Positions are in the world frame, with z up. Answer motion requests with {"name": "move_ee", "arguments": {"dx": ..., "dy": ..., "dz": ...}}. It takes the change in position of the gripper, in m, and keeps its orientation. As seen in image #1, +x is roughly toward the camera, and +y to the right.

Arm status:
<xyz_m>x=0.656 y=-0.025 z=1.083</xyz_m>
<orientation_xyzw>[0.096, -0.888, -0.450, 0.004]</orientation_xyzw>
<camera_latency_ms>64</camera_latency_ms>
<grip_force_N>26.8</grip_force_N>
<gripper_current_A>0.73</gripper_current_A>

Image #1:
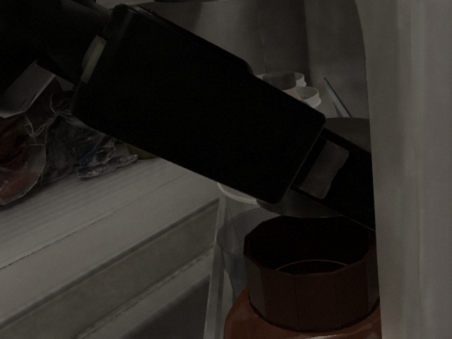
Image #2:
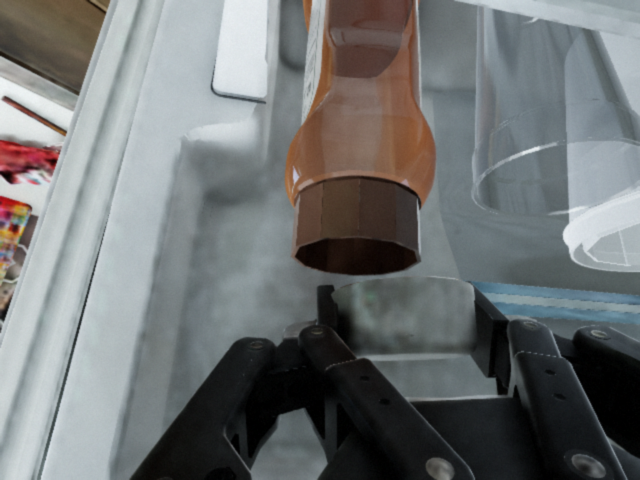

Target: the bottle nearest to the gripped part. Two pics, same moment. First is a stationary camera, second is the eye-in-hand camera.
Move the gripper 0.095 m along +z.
{"name": "move_ee", "arguments": {"dx": 0.000, "dy": 0.000, "dz": 0.095}}
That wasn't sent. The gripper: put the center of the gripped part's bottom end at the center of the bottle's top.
{"name": "move_ee", "arguments": {"dx": 0.021, "dy": -0.009, "dz": -0.009}}
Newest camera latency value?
64 ms
